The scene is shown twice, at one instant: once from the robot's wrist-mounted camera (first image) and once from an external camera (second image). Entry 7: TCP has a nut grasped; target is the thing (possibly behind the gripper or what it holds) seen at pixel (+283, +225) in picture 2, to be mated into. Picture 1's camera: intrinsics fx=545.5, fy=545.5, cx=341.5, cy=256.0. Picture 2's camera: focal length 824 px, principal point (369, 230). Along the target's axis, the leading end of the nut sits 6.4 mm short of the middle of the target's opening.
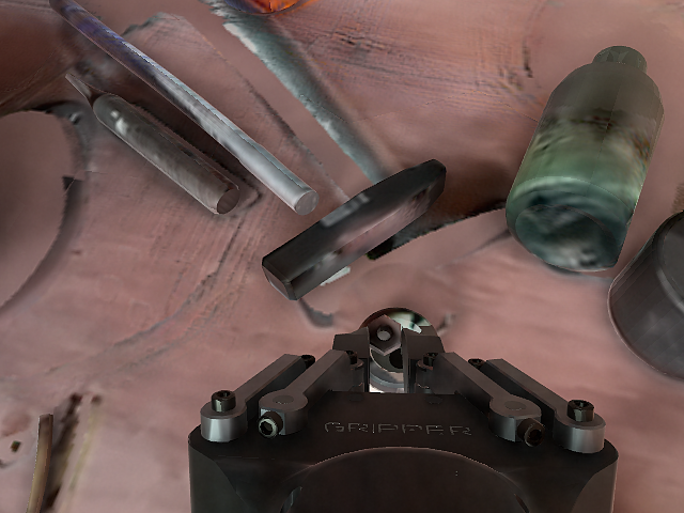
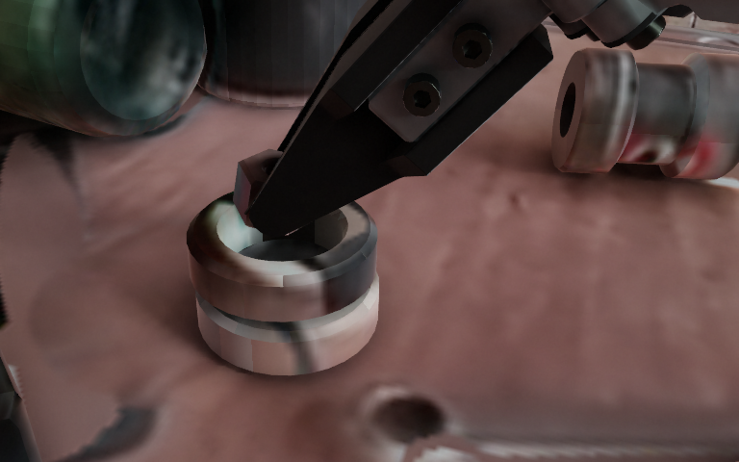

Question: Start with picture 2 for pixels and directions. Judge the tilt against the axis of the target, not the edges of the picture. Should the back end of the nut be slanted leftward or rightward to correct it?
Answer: It should be slanted leftward.
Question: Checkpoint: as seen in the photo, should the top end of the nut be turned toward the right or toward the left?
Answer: left
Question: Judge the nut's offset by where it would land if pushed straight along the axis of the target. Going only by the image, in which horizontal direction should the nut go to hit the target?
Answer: Rightward
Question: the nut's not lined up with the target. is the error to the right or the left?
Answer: to the left
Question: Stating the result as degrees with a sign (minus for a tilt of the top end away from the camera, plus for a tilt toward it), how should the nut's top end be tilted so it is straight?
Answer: -2.4°
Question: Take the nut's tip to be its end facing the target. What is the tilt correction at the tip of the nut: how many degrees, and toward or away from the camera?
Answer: 2.4° toward the camera
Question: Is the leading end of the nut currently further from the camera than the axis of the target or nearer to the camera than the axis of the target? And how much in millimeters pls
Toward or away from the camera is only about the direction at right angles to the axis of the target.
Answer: Nearer, 6.1 mm
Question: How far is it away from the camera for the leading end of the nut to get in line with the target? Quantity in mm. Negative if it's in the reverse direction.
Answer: 6.1
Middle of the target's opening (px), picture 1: (397, 344)
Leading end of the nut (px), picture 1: (383, 338)
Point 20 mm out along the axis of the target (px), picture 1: (400, 326)
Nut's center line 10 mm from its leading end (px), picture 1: (384, 332)
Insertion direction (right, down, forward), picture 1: [0.03, 0.52, 0.86]
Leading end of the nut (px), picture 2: (273, 213)
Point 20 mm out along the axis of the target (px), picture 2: (280, 133)
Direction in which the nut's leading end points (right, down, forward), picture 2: [-0.21, 0.81, 0.54]
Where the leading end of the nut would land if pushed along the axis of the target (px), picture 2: (274, 242)
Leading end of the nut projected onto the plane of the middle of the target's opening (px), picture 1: (383, 343)
